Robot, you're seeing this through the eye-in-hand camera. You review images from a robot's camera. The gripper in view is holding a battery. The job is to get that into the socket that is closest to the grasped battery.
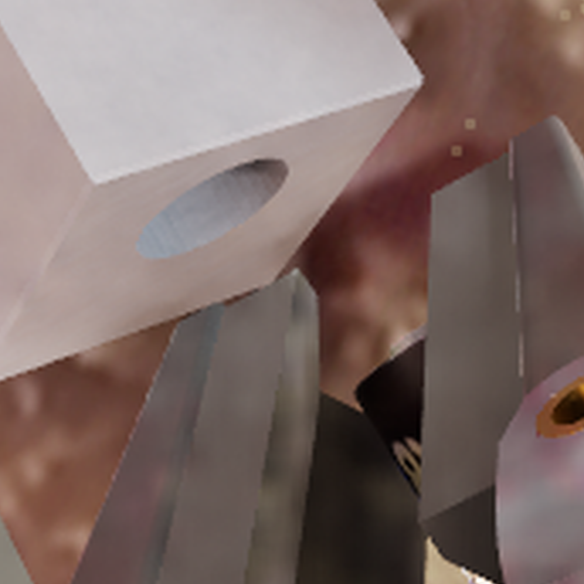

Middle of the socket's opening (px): (213, 209)
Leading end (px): (412, 334)
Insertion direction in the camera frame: [-0.51, -0.82, 0.28]
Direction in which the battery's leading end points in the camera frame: [-0.53, -0.83, 0.15]
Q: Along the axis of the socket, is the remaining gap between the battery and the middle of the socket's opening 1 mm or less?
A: No
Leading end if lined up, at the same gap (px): (317, 384)
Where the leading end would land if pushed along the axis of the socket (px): (307, 162)
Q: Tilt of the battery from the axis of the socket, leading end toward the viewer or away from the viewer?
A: Toward
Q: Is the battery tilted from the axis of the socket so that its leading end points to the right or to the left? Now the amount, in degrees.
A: Left, 1 degree
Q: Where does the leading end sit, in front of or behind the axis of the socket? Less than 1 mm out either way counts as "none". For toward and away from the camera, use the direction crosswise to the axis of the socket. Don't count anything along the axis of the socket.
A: Behind
